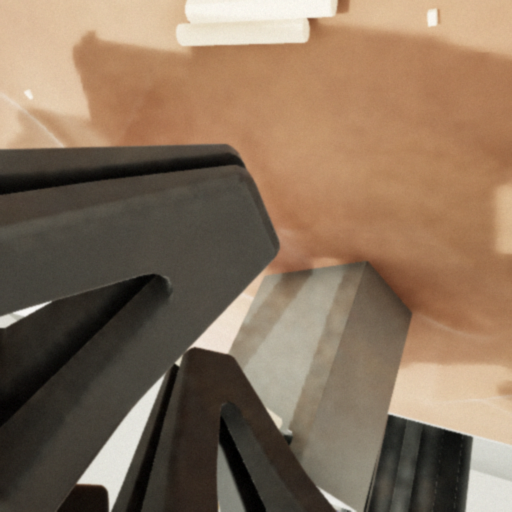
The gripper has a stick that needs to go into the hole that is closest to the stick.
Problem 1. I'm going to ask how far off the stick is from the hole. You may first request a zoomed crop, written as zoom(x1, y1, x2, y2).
zoom(240, 390, 340, 490)
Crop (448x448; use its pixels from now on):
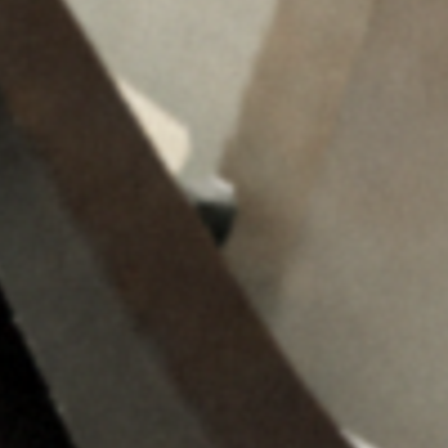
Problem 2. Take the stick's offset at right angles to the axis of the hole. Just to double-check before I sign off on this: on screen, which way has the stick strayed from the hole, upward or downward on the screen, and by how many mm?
Upward, 2.1 mm
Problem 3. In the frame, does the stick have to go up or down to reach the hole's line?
It has to go down in the frame.
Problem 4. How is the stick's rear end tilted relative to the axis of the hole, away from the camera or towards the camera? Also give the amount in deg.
11.3° away
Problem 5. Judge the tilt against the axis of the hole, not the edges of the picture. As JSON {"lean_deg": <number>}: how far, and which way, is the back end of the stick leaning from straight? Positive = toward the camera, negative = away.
{"lean_deg": -11.3}
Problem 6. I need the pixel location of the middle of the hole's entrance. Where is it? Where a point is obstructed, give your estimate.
(191, 224)
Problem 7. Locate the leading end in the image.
(163, 160)
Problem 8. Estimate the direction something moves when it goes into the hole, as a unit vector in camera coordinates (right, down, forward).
[0.64, 0.61, 0.47]
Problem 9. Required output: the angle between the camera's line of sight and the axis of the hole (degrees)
45.1
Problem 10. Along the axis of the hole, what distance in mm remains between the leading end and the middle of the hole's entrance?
5.1 mm
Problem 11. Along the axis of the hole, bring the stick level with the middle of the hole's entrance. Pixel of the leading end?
(213, 195)
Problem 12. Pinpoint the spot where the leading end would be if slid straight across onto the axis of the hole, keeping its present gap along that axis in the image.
(141, 190)
